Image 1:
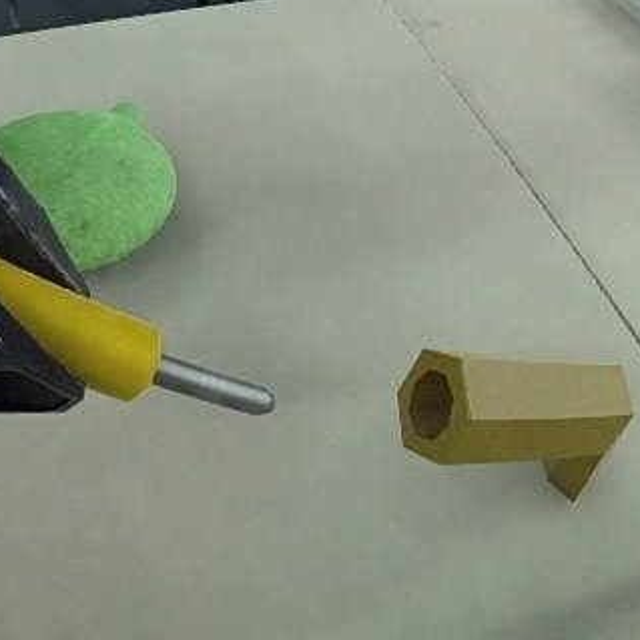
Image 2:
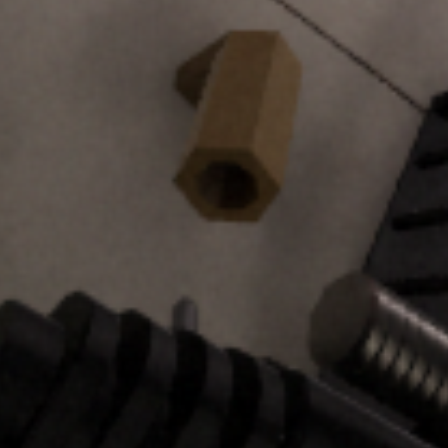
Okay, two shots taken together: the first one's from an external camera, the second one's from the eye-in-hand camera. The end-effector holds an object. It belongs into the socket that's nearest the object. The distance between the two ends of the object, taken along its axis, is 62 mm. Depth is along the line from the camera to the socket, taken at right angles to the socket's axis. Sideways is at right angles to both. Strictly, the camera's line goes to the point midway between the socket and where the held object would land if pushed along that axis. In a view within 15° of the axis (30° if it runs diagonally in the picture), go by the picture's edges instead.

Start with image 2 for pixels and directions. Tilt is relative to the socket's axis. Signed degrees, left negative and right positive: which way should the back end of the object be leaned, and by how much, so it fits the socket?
-6°

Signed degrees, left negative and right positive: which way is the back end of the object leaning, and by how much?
+6°

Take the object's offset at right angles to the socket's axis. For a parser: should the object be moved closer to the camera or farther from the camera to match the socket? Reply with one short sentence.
It should be moved closer to the camera.

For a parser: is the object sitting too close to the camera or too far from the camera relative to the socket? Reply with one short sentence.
It is too far from the camera.

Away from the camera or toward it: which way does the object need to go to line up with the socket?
toward

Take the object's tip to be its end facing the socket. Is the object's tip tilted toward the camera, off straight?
No.

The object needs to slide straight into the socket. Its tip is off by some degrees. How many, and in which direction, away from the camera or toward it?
13 degrees, away from the camera.

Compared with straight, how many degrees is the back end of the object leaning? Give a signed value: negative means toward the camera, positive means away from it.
-13°

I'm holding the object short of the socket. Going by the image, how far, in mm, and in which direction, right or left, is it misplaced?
2 mm, left

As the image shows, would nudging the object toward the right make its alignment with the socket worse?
No
